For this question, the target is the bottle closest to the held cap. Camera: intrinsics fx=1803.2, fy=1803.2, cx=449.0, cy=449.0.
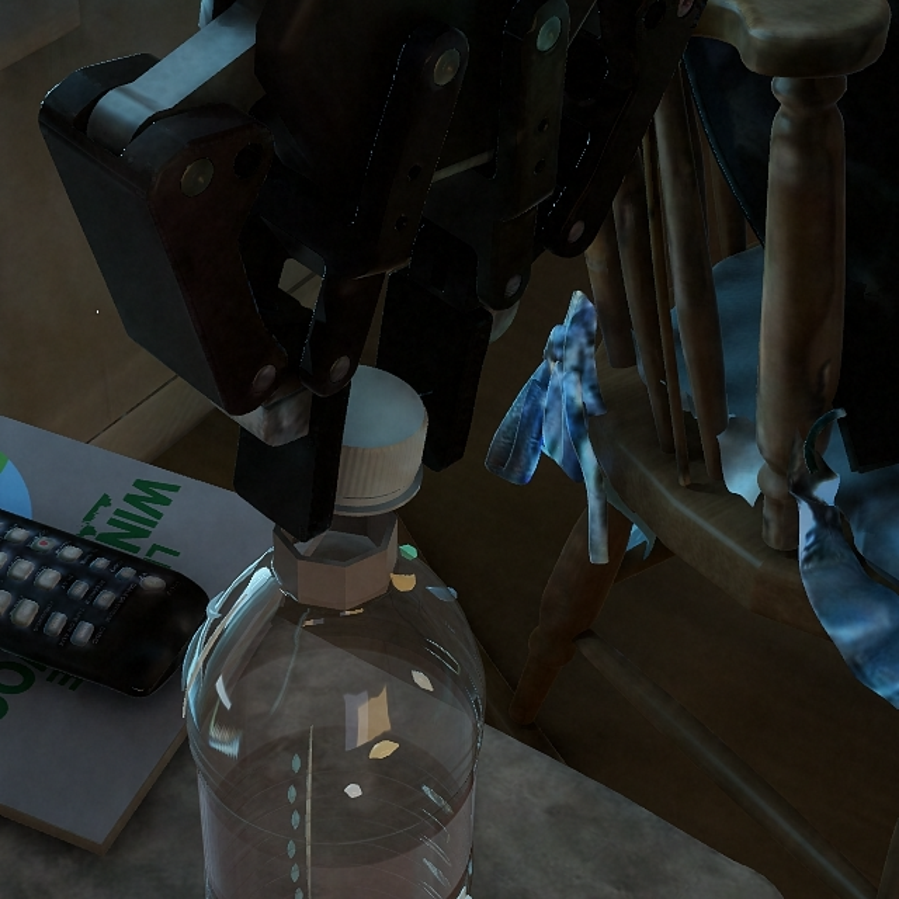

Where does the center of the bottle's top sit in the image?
(335,523)
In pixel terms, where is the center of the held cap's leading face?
(346,466)
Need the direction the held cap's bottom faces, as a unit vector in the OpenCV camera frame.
[-0.16, 0.78, 0.61]
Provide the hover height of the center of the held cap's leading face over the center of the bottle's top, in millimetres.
5.1 mm
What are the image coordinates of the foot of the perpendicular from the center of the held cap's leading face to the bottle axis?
(335,504)
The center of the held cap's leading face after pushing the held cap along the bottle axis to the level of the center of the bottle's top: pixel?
(346,485)
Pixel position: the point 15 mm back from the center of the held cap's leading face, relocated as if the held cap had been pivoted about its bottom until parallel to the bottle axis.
(346,408)
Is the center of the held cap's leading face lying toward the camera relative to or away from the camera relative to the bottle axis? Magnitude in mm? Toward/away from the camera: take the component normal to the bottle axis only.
Away, 11.1 mm
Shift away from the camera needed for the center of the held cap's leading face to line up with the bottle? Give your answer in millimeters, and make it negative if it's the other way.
-11.1
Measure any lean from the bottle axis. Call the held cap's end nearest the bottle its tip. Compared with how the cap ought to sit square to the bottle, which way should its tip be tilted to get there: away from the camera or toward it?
Away from the camera
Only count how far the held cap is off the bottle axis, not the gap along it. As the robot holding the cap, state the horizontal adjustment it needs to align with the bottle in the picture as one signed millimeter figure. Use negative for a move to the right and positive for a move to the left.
+2.2 mm
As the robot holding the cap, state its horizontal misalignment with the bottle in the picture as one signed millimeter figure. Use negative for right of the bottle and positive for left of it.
-2.2 mm
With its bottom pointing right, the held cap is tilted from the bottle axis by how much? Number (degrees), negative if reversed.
-7
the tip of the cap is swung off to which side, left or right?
left
